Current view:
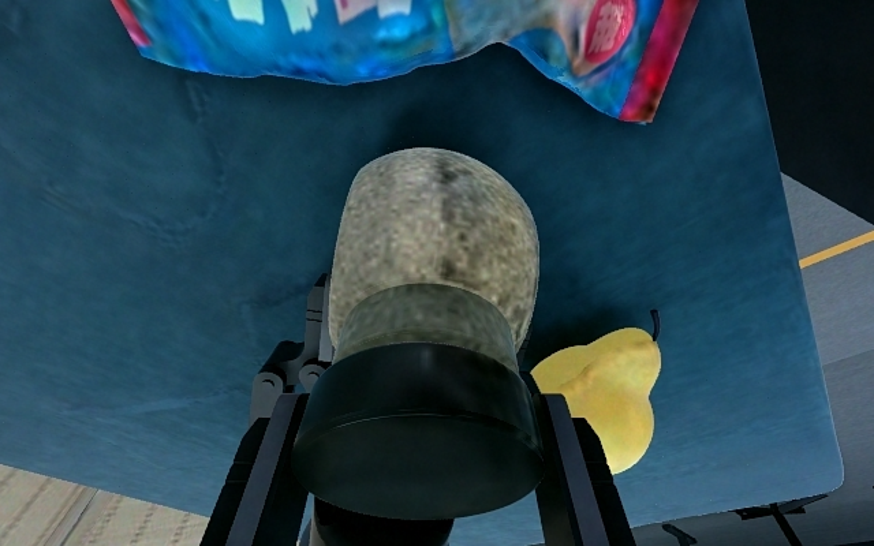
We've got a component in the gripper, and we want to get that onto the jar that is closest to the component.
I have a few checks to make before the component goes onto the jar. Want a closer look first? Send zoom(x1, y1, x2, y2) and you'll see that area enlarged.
zoom(290, 180, 600, 490)
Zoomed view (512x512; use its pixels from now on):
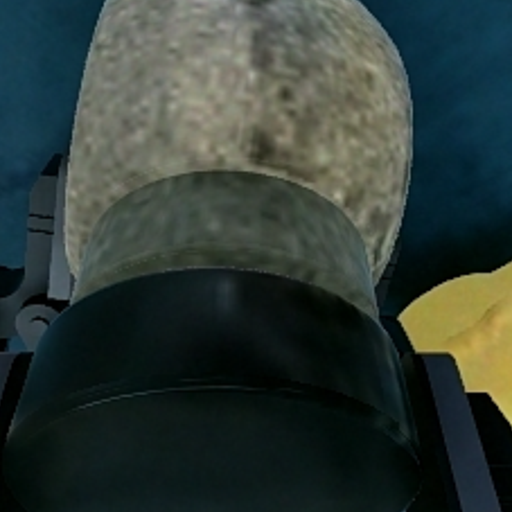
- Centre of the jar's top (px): (223, 349)
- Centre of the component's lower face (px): (218, 380)
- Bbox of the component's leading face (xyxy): [35, 263, 399, 460]
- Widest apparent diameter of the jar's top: 319 px
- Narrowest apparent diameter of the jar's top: 173 px
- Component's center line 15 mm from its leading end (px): (214, 474)
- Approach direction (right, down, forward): [0.01, -0.65, 0.76]
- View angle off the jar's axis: 59.3°
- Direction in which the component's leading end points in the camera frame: [0.00, -0.62, 0.78]
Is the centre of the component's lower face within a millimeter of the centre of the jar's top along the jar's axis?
No
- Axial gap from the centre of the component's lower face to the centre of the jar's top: 0.0049 m
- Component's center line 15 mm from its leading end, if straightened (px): (213, 476)
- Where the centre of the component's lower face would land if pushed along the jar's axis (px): (219, 354)
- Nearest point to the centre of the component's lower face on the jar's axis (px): (221, 376)
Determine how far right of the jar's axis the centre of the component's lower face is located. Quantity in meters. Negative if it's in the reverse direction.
-0.0006
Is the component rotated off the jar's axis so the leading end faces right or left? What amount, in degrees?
Left, 0.6°
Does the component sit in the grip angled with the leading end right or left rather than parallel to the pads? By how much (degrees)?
Right, 0.5°
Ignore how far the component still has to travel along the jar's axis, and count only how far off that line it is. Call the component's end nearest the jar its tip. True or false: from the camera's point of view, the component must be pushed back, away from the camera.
False
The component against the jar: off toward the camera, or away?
away
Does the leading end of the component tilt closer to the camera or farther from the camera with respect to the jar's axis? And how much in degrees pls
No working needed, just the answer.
Farther, 1.7°
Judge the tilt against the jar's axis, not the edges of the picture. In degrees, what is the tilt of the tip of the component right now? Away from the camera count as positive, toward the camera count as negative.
+1.7°
